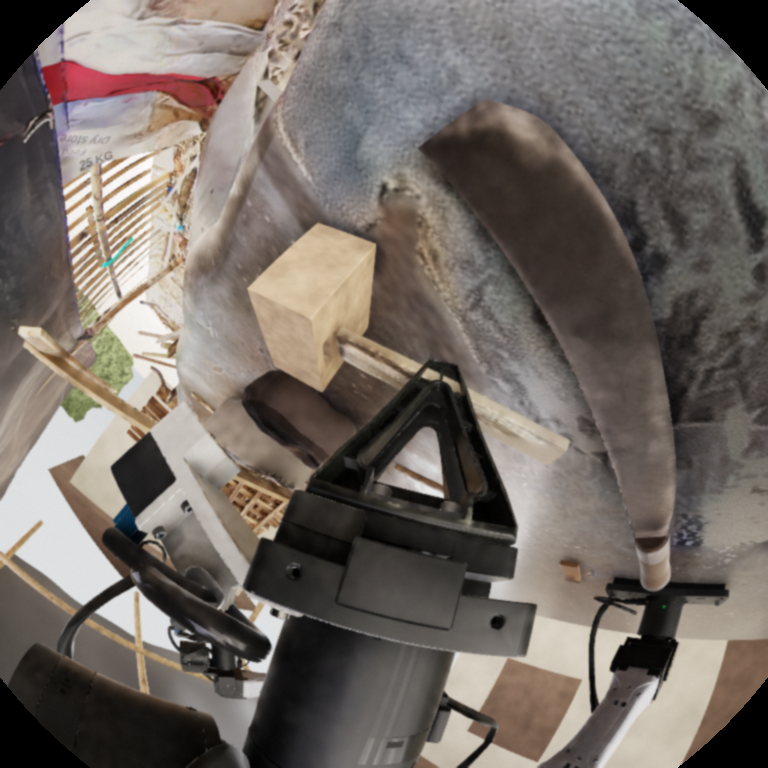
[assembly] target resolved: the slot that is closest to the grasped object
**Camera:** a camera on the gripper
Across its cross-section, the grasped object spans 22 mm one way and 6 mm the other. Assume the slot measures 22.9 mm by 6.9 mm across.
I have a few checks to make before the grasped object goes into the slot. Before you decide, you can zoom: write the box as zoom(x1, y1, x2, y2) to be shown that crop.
zoom(300, 290, 420, 410)
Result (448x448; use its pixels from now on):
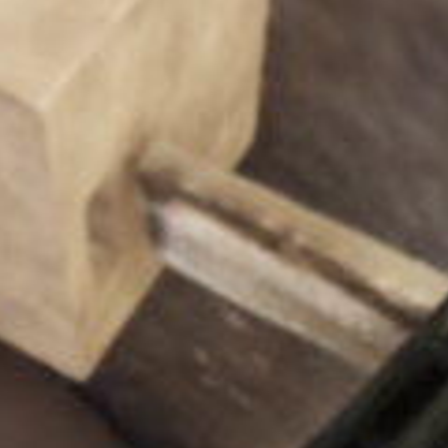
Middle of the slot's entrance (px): [103, 235]
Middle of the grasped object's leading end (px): [155, 203]
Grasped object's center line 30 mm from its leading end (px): [360, 304]
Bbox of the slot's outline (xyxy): [86, 171, 120, 291]
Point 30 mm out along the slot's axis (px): [307, 341]
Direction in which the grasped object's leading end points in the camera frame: [-0.86, -0.44, 0.25]
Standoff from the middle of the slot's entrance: 4.3 mm
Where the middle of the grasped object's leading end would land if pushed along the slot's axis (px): [127, 188]
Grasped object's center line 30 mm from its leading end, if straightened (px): [363, 308]

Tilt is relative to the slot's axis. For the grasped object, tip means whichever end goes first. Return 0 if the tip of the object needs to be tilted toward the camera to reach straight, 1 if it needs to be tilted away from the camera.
0

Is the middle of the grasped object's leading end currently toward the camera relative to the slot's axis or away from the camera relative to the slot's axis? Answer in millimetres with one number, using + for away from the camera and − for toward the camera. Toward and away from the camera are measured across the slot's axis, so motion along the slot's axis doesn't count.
0.2
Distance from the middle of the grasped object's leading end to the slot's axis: 6.8 mm
